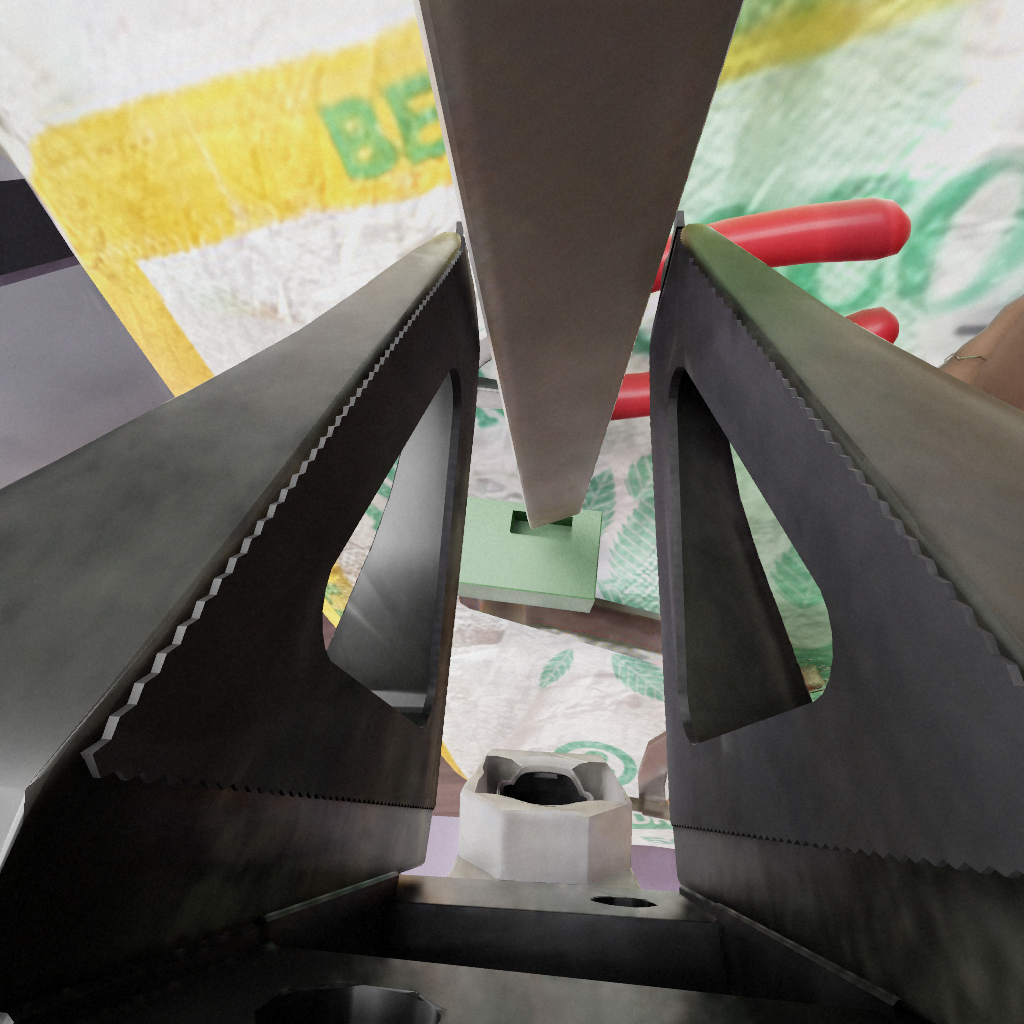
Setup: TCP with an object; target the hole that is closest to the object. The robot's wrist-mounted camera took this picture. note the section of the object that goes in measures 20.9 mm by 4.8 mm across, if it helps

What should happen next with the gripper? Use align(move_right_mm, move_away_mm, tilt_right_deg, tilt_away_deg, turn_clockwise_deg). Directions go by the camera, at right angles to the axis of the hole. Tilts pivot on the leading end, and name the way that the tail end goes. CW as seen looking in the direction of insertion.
align(-5.4, 4.6, 0, 7, 25)

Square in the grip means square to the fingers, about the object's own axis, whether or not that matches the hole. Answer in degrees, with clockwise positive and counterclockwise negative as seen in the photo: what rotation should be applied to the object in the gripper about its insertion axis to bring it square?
+19°

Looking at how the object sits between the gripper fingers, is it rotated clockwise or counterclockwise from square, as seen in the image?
Counterclockwise

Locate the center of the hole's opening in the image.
[541, 524]

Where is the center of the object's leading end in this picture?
[554, 516]

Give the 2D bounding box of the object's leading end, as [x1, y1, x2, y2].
[527, 502, 581, 529]

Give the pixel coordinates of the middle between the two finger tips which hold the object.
[564, 272]

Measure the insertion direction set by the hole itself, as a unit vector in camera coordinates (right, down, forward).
[0.07, 0.34, 0.94]

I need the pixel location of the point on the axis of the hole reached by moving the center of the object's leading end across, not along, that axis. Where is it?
[540, 505]

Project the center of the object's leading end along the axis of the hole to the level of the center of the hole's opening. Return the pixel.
[553, 534]
